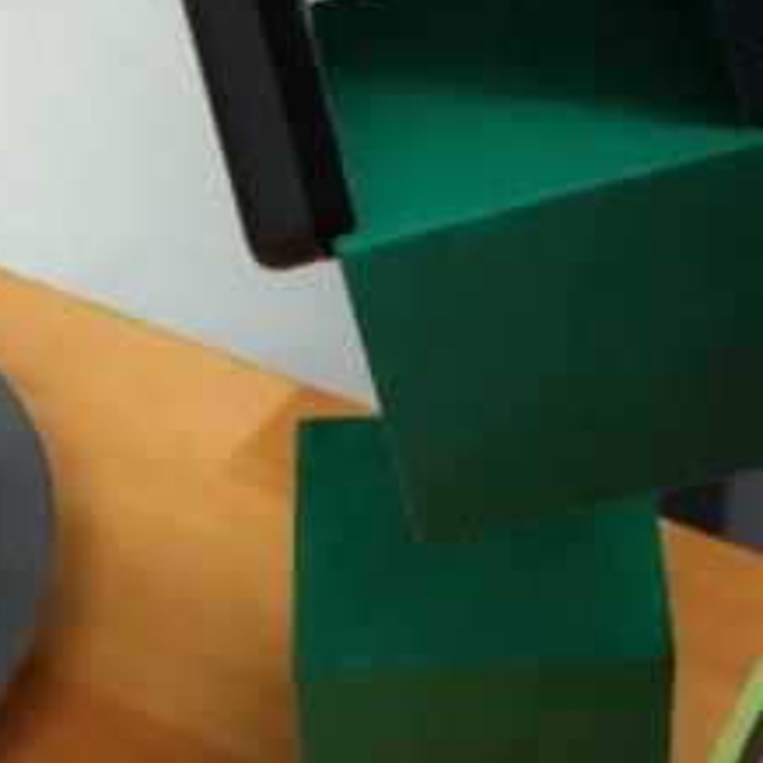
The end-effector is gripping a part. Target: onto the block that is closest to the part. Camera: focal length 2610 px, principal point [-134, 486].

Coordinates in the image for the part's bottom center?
[581, 370]
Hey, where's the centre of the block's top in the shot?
[474, 530]
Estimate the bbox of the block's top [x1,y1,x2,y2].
[289, 400, 679, 669]
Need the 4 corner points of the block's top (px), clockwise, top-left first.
[293, 415], [646, 400], [679, 660], [289, 669]
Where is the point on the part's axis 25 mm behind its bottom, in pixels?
[528, 115]
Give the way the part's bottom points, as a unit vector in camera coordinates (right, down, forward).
[0.33, 0.68, 0.66]
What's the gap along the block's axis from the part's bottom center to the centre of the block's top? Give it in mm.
18.3 mm
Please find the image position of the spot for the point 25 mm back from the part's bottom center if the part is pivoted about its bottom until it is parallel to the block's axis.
[585, 102]
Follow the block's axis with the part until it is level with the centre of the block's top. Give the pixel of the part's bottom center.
[579, 539]
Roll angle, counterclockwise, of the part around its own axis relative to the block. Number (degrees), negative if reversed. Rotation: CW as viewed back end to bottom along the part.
7.3
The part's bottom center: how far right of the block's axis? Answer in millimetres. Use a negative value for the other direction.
8.2
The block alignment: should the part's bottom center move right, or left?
left
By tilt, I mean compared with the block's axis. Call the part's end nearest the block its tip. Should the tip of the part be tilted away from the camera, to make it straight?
No
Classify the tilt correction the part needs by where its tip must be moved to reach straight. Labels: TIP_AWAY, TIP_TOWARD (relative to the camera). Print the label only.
TIP_TOWARD
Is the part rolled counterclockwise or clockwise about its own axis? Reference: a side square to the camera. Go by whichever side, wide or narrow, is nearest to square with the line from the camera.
counterclockwise
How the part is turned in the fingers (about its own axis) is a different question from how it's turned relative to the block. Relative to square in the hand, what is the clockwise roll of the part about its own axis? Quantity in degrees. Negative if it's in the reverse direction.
0.2
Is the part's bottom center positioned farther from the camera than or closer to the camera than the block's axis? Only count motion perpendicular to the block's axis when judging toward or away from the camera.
closer
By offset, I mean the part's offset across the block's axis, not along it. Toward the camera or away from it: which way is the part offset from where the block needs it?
Toward
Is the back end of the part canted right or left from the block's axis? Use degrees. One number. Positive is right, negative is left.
-8.8
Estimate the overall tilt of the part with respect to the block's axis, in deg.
9.0°
